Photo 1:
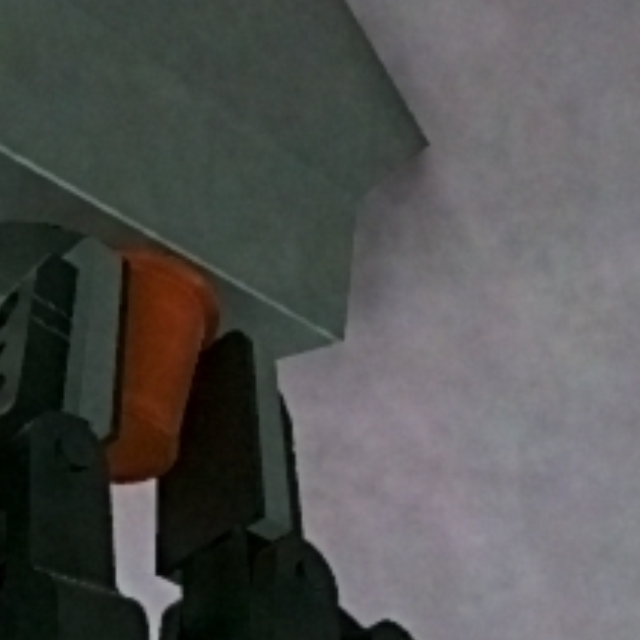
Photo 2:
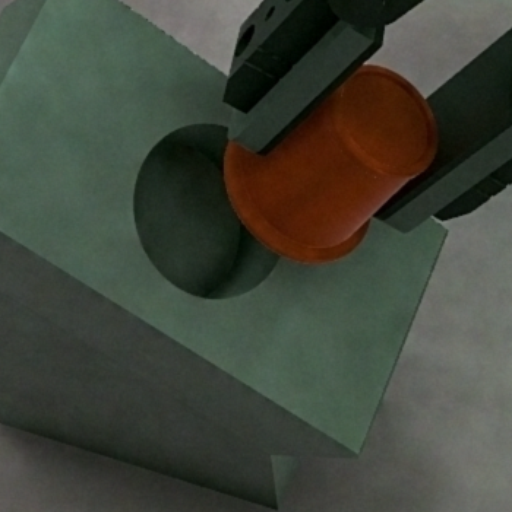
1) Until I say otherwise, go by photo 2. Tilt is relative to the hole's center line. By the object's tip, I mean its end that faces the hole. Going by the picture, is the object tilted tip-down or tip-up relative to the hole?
tip-down
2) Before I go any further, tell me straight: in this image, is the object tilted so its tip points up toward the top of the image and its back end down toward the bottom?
No
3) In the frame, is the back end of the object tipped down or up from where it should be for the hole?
up
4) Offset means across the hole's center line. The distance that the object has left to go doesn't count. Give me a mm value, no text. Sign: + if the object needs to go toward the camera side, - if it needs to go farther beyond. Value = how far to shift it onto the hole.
15.3
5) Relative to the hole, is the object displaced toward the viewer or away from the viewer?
Away from the viewer
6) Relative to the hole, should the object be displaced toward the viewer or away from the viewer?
Toward the viewer
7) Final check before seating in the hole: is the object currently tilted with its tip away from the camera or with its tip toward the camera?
It is tilted with its tip 4.3° toward the camera.
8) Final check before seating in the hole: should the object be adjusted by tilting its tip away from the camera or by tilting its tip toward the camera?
It should be adjusted by tilting its tip 4.3° away from the camera.
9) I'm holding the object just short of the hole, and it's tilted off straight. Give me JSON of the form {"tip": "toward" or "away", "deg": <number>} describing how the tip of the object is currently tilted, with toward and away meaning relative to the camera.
{"tip": "toward", "deg": 4.3}
